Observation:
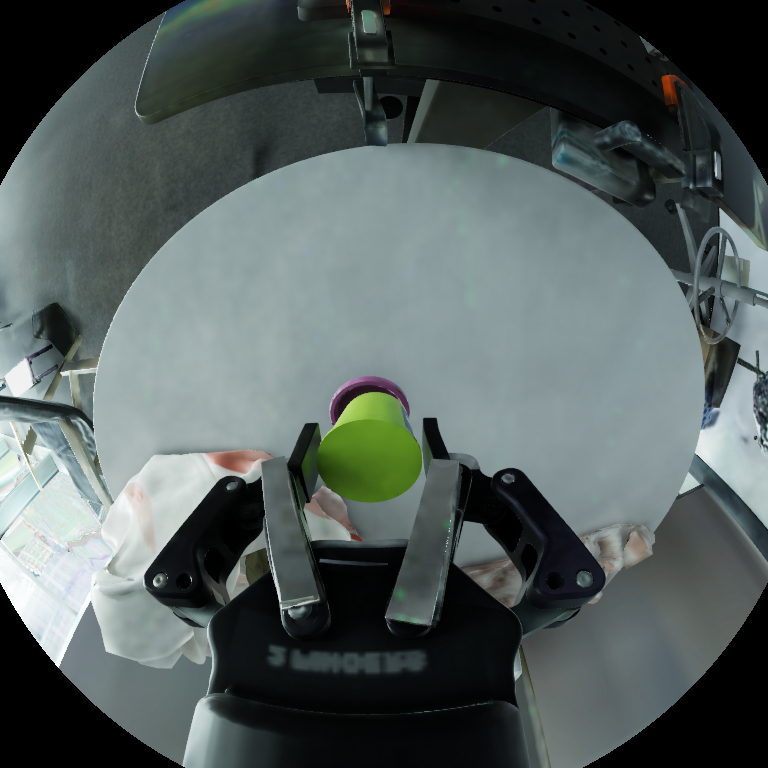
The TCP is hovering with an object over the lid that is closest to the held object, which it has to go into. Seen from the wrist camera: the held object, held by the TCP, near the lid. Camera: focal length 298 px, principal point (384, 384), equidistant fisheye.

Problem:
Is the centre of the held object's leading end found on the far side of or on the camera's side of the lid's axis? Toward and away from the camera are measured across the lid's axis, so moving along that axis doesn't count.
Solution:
Camera's side
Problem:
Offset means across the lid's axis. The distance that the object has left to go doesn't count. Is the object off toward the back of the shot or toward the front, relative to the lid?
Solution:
Toward the front
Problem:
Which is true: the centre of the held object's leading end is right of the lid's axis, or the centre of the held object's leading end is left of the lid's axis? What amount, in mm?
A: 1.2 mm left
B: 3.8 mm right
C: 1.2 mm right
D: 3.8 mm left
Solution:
B
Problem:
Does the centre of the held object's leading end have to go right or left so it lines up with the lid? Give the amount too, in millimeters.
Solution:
3.8 mm left
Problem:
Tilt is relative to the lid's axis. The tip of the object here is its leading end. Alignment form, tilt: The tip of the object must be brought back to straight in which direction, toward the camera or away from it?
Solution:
The tip must be brought back 6° toward the camera.
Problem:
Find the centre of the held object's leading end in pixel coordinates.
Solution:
(375, 420)
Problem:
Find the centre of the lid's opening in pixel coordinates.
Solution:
(369, 414)
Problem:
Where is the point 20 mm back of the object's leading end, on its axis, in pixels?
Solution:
(374, 436)
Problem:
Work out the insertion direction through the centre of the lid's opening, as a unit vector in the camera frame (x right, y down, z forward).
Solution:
[-0.01, -0.41, 0.91]
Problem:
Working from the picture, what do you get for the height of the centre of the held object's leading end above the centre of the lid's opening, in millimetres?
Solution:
13.1
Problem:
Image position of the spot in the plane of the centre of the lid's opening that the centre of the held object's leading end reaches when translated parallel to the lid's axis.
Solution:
(375, 409)
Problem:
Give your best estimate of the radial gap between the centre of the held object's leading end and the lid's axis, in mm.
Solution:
5.7
